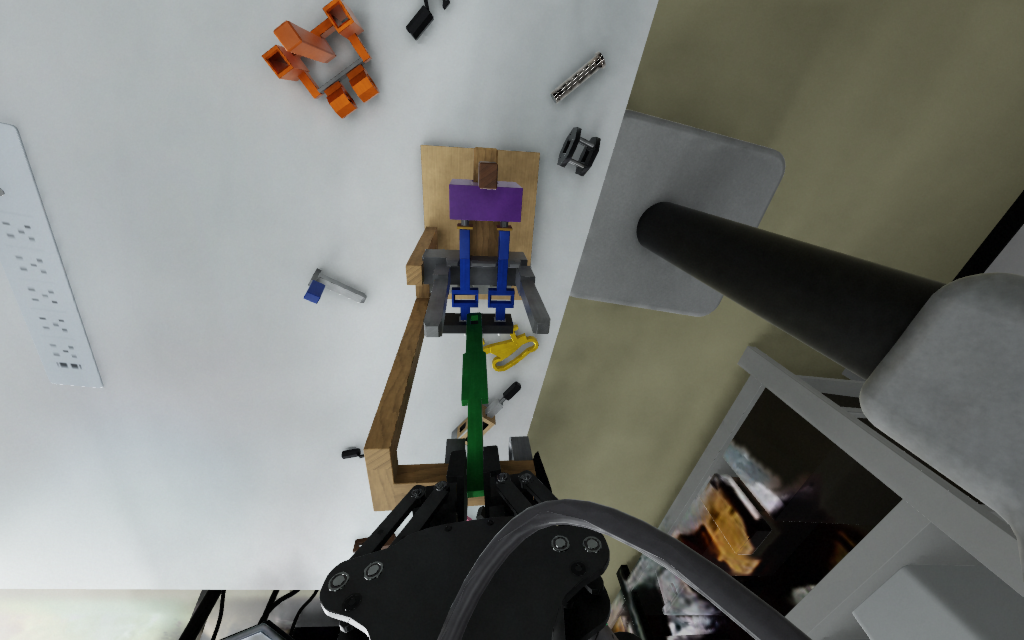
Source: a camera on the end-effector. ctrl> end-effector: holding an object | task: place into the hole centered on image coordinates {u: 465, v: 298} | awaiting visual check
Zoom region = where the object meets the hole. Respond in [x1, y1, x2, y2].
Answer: [420, 260, 520, 360]
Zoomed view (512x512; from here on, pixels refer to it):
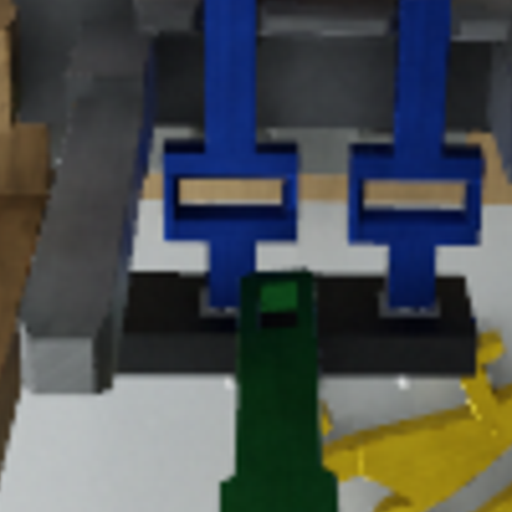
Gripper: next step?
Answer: Swing the object's tail end 6° towards the camera, pivoting on its leading end. Twist it 6° clockwise, as seen from its tail end. Shift the object 7.6 mm left and 11.7 mm towards the camera. Then slide it straight in.
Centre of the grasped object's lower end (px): (277, 274)
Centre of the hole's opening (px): (231, 199)
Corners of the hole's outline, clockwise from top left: (175, 178), (286, 179), (286, 219), (176, 218)
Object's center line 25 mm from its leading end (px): (278, 359)
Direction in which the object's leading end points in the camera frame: [-0.09, -0.53, 0.84]
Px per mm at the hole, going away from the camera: 5.7
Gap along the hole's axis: 3.9 mm
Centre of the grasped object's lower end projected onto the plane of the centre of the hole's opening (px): (277, 264)
